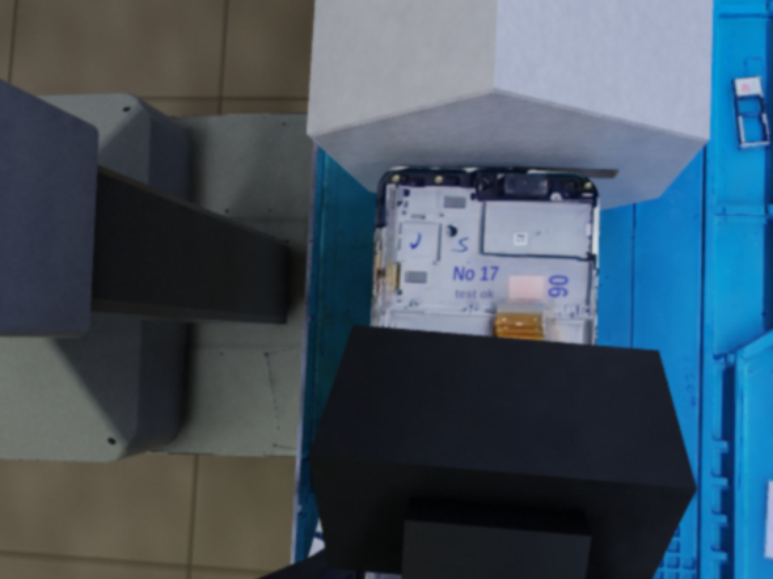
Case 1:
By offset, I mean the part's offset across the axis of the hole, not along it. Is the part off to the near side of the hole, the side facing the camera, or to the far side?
near

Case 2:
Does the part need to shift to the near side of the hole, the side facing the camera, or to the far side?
far

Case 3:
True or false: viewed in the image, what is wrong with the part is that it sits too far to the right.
False

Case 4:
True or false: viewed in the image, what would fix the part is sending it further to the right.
True
